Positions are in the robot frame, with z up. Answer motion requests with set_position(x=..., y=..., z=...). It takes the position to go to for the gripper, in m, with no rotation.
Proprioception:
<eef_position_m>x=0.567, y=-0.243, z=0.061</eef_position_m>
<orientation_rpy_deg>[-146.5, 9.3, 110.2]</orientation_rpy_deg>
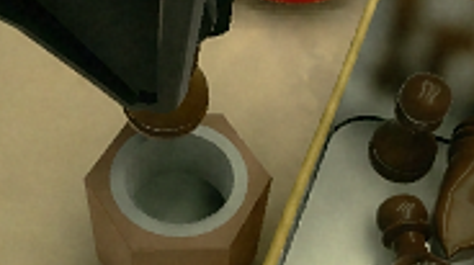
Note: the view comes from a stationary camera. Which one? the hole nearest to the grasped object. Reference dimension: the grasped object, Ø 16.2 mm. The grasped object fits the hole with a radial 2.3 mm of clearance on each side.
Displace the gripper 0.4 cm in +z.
set_position(x=0.567, y=-0.243, z=0.065)
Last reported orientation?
[-146.5, 9.3, 110.2]
